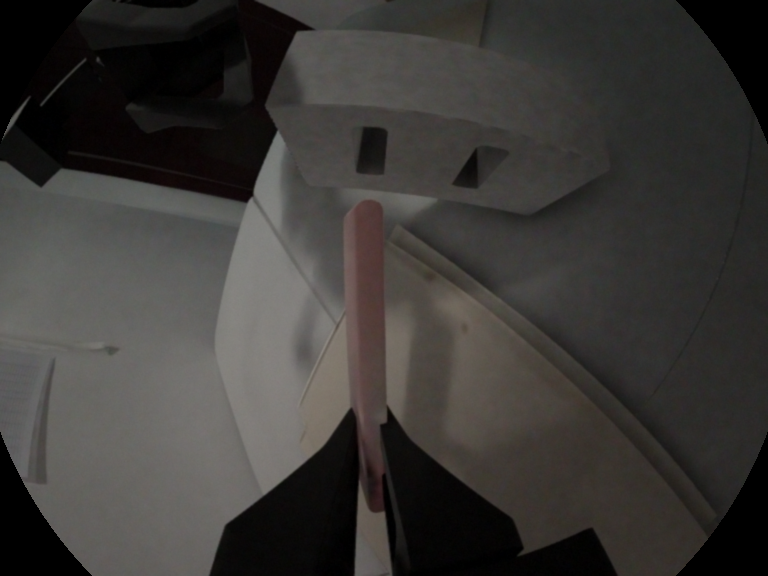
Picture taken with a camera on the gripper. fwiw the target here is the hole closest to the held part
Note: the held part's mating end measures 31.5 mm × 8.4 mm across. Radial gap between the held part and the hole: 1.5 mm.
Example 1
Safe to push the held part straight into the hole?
No. Tilt the held part's rear end 8° to the left and 9° nearer to the camera, pivoting on its leading end. Turn it 13° anticlockwise, as seen from its rear end. Then slide it straight in.
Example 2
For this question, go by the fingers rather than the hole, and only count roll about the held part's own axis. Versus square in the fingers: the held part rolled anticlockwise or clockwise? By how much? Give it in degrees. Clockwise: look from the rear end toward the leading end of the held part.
Clockwise, 12°
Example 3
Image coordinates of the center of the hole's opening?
(369, 154)
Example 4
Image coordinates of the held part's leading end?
(360, 205)
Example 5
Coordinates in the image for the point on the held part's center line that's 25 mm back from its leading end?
(361, 280)
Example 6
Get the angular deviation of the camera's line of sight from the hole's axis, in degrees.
60°
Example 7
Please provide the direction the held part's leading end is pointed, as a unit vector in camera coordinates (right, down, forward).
[-0.01, -0.99, -0.11]
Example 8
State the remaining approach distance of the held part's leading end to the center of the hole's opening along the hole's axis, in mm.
20.0 mm
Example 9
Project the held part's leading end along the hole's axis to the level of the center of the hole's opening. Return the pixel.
(367, 153)
